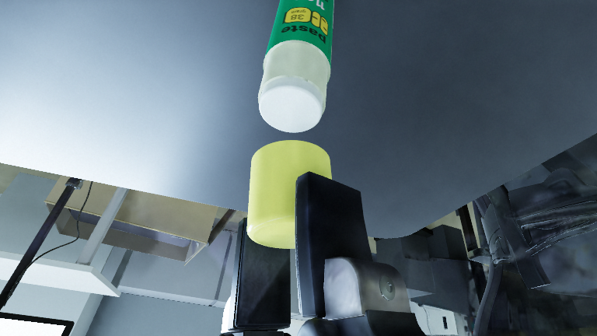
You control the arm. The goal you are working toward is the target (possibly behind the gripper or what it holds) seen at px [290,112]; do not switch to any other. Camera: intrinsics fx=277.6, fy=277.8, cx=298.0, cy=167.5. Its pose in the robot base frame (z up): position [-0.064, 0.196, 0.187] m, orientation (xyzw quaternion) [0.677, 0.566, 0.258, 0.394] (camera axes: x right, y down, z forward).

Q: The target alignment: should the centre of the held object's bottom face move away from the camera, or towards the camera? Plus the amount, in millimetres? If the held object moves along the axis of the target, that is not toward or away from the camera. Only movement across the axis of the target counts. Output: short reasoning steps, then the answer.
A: Leading end at x=290, y=164, target at x=290, y=112
Gap along the axis ≈ 15.7 mm
Pushed straight on, it lands at x=294, y=134
Its miss has a component of 20.7 px away from the camera
Scale that way ≈ 1.69 px/mm
Offset = 20.7 / 1.69 = 12.2 mm
Answer: towards, 12.2 mm
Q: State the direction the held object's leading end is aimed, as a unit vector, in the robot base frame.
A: [-0.05, -0.12, -0.99]
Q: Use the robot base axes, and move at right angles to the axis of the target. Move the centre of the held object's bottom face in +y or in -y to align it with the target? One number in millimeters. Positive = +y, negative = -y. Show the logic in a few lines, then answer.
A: Move right ≈ -3.2 mm, along [0.34, 0.94, 0.00]
Move away from the camera ≈ -12.3 mm, along [0.94, -0.34, 0.00]
y: -3.2 × 0.94 + -12.3 × -0.34 = 1.2 mm
Answer: 1.2
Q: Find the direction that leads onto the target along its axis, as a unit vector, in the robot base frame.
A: [0.00, 0.00, -1.00]
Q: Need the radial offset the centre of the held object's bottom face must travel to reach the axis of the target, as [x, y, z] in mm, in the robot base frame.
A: [-12.6, 1.2, 0.0]
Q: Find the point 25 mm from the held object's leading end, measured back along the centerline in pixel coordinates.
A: x=291, y=224
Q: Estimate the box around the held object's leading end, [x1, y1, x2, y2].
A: [251, 139, 329, 183]
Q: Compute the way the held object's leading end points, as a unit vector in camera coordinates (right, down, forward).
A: [-0.03, -0.84, 0.54]
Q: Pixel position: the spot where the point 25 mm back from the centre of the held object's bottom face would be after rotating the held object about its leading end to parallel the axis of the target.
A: x=282, y=223
